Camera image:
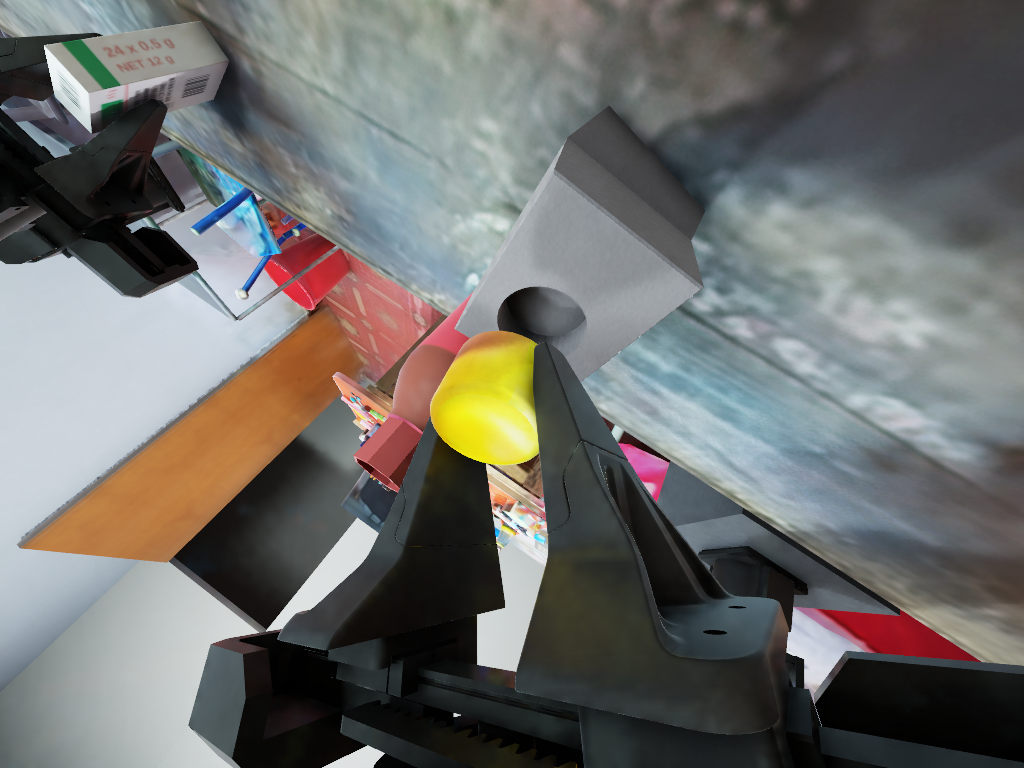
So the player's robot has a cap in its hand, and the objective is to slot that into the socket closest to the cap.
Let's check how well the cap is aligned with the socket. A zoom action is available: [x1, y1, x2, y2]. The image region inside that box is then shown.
[420, 230, 680, 490]
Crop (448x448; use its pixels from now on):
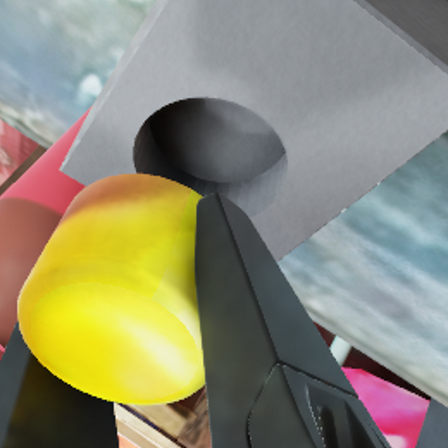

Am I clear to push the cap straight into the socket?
Not yet. Swing the cap's back end 6 deg away from the camera, pivoting on its leading end. Move the cap 7 mm right and 1 mm away from the camera. Then push it straight in.

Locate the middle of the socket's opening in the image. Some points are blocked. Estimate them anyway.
(208, 166)

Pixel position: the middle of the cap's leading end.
(151, 243)

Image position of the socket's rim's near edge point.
(229, 100)

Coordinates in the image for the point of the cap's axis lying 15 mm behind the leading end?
(131, 297)

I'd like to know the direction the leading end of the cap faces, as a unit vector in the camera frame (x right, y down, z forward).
[0.22, -0.66, 0.72]

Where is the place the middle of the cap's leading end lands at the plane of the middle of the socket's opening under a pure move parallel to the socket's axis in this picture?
(179, 154)
